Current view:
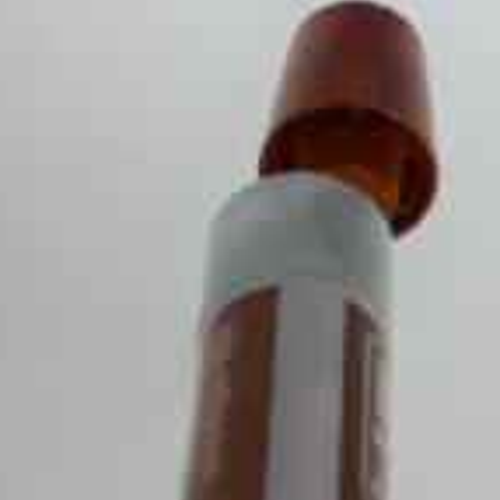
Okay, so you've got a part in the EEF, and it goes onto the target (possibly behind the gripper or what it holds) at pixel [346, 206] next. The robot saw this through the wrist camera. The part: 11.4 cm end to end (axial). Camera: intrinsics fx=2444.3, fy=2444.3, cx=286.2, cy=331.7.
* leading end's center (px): (300,248)
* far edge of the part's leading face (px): (295,322)
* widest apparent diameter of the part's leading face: 187 px
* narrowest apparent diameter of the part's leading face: 151 px
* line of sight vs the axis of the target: 34 deg
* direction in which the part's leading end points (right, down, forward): [0.04, -0.61, 0.79]
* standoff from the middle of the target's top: 12.3 mm
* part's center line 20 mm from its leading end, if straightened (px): (289,380)
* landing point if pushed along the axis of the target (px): (306,175)

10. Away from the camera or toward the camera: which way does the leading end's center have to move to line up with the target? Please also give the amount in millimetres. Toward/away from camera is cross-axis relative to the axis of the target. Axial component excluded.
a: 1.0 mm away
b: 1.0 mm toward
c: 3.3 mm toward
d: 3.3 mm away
d

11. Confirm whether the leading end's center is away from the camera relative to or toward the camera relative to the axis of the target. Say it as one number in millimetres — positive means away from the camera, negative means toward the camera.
-3.3

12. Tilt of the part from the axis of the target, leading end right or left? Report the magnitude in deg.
1 deg left

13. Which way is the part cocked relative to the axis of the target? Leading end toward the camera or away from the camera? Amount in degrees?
0 deg
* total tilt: 1 deg
